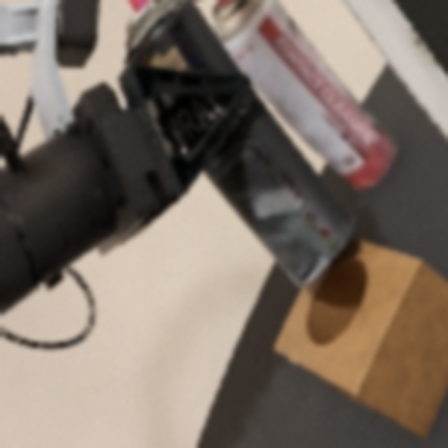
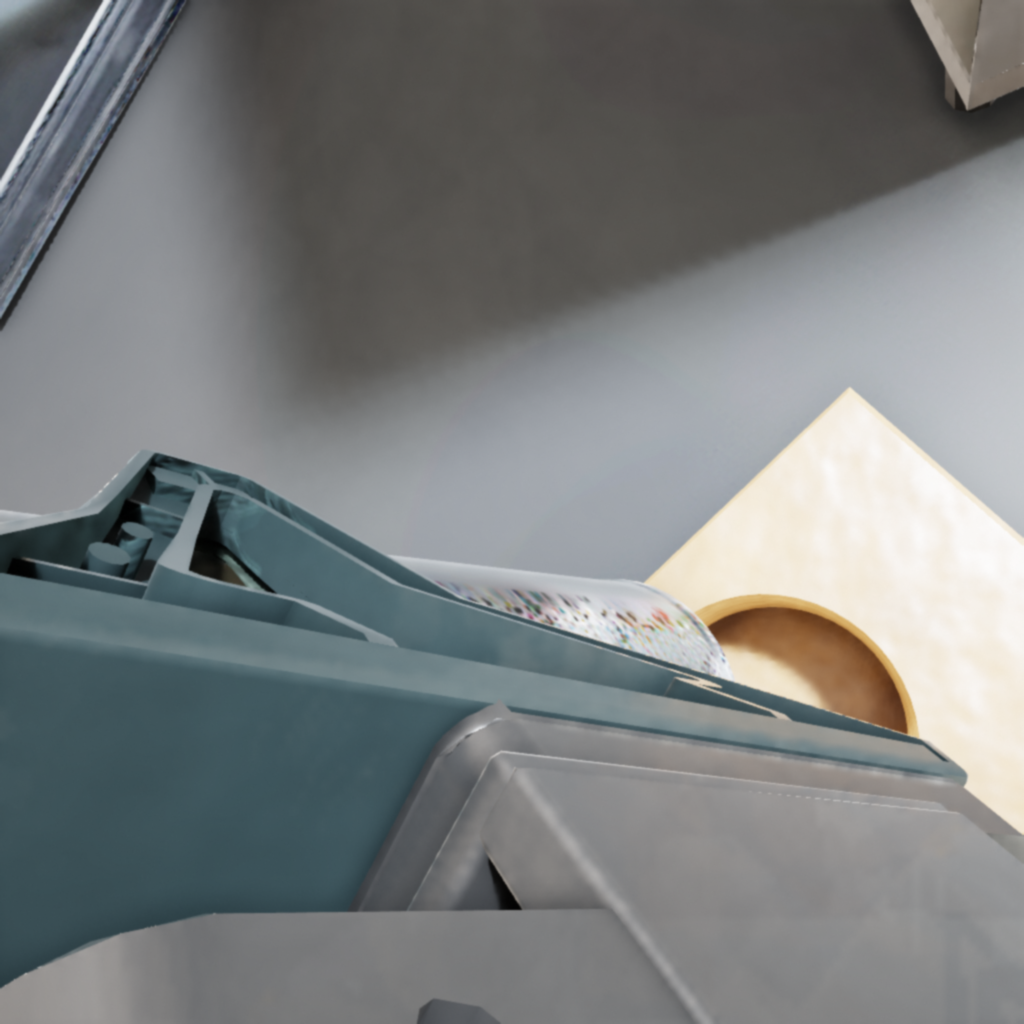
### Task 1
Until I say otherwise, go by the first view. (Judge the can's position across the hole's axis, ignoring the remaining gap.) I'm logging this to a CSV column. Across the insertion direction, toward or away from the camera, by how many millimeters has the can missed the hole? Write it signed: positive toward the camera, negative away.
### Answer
-20.8
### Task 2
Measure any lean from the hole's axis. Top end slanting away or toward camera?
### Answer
away
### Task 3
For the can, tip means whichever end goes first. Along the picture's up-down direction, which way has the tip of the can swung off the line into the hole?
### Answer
Downward
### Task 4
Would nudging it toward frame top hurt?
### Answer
Yes
